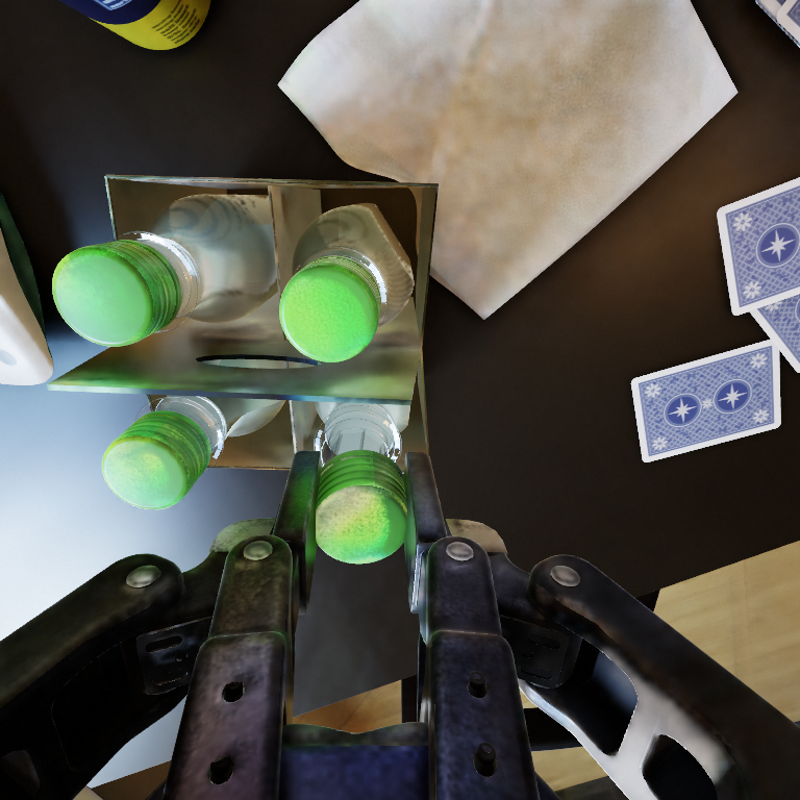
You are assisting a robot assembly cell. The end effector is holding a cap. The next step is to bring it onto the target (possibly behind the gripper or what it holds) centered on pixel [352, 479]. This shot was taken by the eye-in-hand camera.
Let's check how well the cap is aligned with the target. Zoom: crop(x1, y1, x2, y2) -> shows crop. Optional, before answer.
crop(260, 380, 430, 550)
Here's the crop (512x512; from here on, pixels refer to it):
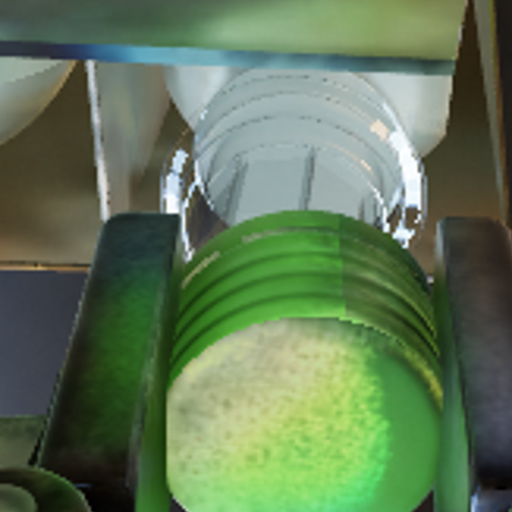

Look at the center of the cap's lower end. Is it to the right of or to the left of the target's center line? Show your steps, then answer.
Leading end at [301, 324], target at [277, 298]
Gap along the axis ≈ 4.9 mm
Pushed straight on, it lands at [305, 297]
Its miss has a component of 26.9 px right
Scale that way ≈ 10.23 px/mm
Offset = 26.9 / 10.23 = 2.6 mm
=> Right

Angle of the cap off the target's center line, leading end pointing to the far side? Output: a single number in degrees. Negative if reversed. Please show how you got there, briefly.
Leading end at [301, 324]
10 mm back along its center line: [303, 389]
If it were straight, that would be at [293, 387]
The difference has a component of 1.3 px to the far side
At about 9.41 px/mm, that's 1.3 / 9.41 = 0.1 mm
Its rear end leans asin(0.1 / 10) = 1° that way, so its leading end points to the near side
=> -1

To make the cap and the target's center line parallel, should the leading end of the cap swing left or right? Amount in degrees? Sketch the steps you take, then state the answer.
Leading end at [301, 324]
10 mm back along its center line: [303, 389]
If it were straight, that would be at [293, 387]
The difference has a component of 10.4 px right
At about 11.3 px/mm, that's 10.4 / 11.3 = 0.9 mm
Its rear end leans asin(0.9 / 10) = 5° that way, so its leading end points left
=> 5° right

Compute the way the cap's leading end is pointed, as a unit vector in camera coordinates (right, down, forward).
[-0.09, -0.41, 0.91]

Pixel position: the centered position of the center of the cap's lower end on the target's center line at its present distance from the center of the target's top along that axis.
[273, 326]

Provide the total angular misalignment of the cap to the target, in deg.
5
